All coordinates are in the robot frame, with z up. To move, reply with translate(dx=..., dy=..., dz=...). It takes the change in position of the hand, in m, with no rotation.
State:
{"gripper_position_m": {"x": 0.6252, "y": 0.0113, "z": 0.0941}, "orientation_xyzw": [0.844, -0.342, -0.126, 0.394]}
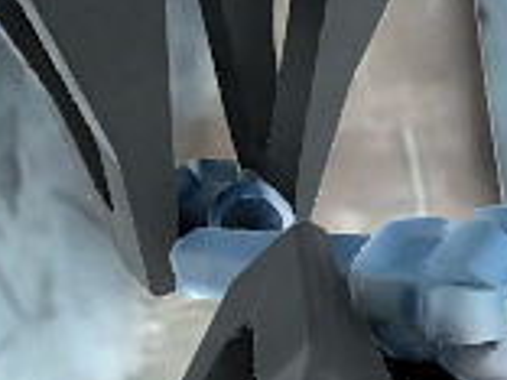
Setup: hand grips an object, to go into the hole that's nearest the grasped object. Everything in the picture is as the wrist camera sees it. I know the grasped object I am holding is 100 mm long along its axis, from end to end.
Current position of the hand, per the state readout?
{"x": 0.6252, "y": 0.0113, "z": 0.0941}

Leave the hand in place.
translate(dx=0.0000, dy=0.0000, dz=0.0000)
